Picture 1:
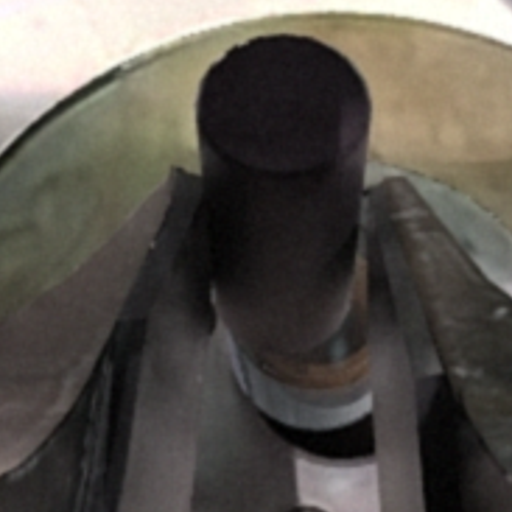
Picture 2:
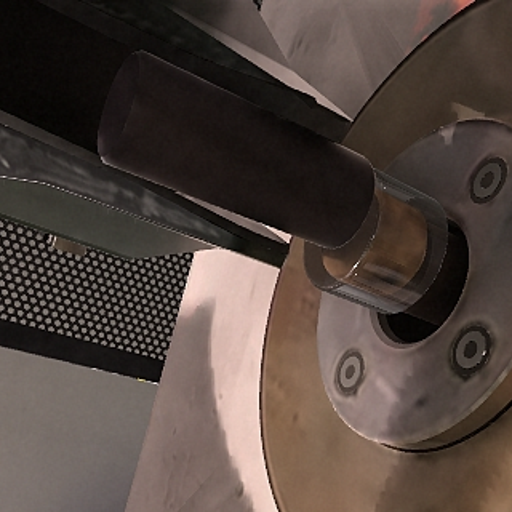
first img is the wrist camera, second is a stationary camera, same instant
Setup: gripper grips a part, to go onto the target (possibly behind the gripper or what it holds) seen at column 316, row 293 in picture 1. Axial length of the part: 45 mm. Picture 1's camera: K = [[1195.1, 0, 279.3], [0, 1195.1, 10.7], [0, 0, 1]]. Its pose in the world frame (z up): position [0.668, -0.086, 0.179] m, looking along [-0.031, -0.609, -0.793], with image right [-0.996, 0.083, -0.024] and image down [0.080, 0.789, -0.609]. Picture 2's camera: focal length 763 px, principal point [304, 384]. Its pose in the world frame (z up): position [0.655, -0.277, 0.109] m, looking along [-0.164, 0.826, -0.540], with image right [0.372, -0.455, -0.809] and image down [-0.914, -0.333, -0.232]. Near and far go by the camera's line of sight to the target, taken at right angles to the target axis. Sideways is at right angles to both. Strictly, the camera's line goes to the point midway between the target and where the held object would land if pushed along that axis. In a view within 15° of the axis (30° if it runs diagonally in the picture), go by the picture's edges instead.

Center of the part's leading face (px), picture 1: [283, 290]
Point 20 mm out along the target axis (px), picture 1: [316, 220]
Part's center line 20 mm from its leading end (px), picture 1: [283, 217]
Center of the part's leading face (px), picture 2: [346, 203]
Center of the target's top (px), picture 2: [338, 226]
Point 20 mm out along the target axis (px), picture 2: [247, 186]
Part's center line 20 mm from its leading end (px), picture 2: [254, 164]
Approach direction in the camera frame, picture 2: [0.81, 0.23, 0.54]
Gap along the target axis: 1 mm
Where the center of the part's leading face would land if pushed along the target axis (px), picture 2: [348, 204]
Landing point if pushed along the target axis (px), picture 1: [283, 292]
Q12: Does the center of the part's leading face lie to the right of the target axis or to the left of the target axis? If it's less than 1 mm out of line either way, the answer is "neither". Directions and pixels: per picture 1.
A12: Left
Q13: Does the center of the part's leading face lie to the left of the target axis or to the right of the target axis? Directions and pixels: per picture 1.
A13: Left
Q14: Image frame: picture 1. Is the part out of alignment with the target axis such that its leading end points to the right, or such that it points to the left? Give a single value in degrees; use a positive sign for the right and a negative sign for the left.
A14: -1
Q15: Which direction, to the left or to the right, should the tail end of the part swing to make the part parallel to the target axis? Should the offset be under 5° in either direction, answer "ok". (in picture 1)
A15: ok
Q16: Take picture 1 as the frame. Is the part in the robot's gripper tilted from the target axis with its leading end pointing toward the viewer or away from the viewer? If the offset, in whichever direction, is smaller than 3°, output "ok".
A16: ok
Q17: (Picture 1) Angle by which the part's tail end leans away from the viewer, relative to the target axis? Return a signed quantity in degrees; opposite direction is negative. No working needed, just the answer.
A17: 0
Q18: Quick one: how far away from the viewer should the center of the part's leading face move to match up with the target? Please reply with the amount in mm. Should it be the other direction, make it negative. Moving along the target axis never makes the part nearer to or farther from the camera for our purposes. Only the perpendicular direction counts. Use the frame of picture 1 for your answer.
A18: 0
